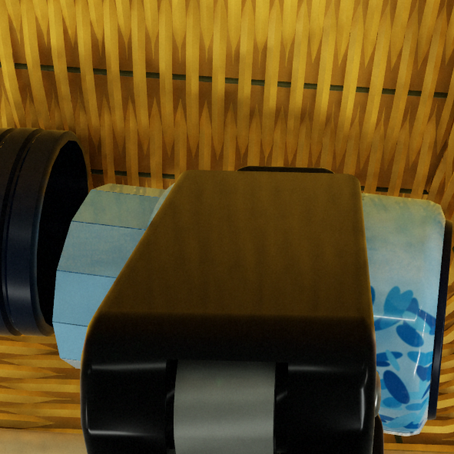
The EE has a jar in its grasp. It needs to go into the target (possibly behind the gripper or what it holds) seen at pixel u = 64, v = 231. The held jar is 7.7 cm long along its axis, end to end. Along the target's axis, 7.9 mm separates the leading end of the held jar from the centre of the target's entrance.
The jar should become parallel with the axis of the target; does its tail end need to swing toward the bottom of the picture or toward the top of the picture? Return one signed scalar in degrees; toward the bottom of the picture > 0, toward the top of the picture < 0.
-4

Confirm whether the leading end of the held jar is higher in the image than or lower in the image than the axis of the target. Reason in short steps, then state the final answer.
Leading end at [93, 273], target at [64, 231]
Gap along the axis ≈ 7.9 mm
Pushed straight in, it lands at [57, 271]
Its miss has a component of 40.3 px toward the bottom of the picture
Scale that way ≈ 4.62 px/mm
Offset = 40.3 / 4.62 = 8.7 mm
Answer: Lower

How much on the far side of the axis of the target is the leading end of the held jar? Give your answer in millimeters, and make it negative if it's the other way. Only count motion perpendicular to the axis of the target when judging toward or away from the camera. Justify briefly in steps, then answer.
Leading end at [93, 273], target at [64, 231]
Gap along the axis ≈ 7.9 mm
Pushed straight in, it lands at [57, 271]
Its miss has a component of 3.1 px to the near side
Scale that way ≈ 1.18 px/mm
Offset = 3.1 / 1.18 = 2.6 mm
Answer: -2.6

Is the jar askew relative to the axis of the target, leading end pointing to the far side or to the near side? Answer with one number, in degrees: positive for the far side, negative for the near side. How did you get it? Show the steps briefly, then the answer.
If it were straight, the jar would be seen about 77° from end-on
It's seen about 69° from end-on
Its tail end leans 77 - 69 = 8° to the near side, so its leading end points to the far side
Answer: 8

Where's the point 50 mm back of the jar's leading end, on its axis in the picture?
[317, 301]

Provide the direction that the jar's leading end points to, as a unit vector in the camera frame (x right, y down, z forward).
[-0.99, -0.09, 0.14]

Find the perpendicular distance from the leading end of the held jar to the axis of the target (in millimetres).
9.1 mm
